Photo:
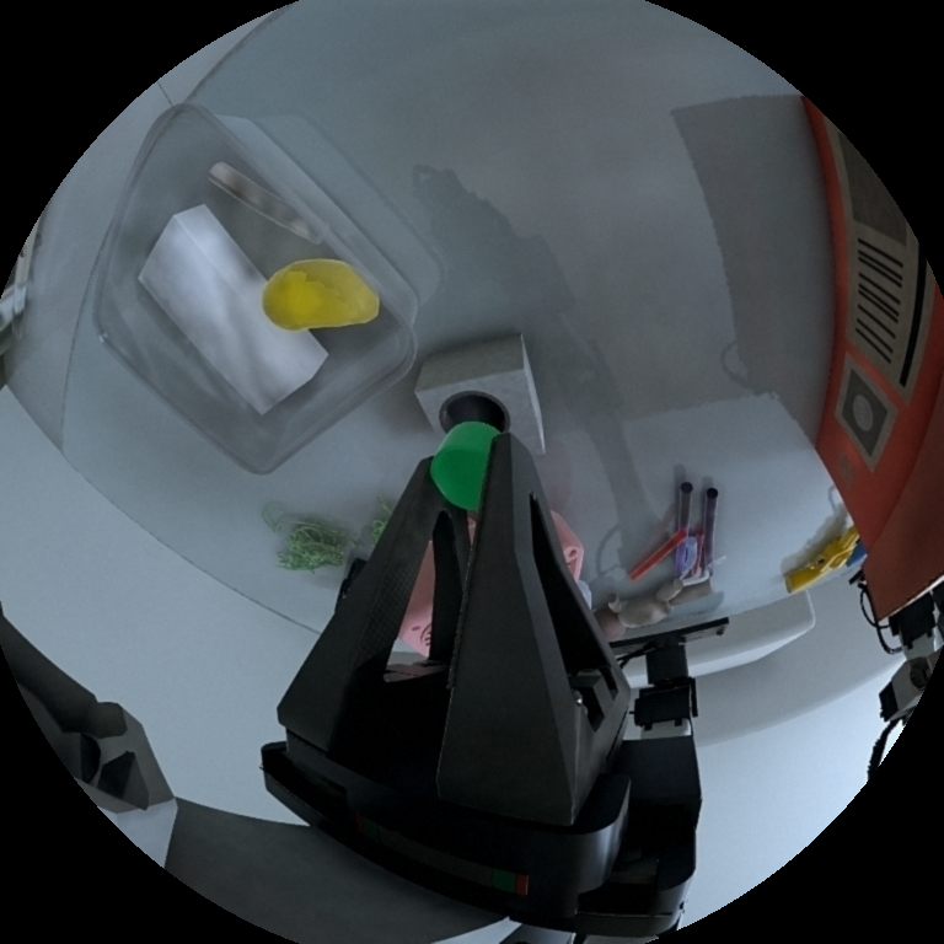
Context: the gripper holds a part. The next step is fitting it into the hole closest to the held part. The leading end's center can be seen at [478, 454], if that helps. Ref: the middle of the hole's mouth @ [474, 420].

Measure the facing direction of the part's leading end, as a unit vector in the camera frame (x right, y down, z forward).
[0.26, -0.61, 0.75]

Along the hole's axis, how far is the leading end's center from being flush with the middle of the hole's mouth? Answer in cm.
2.78 cm

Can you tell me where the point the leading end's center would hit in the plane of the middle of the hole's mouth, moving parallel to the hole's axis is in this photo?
[483, 396]

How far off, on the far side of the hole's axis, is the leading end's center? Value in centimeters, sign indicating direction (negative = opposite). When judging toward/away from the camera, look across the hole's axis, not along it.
-1.18

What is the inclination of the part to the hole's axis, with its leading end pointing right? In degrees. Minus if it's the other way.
11.6

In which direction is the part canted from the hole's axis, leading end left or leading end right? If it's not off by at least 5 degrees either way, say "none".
Right

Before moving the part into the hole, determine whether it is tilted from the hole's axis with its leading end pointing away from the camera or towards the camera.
Away
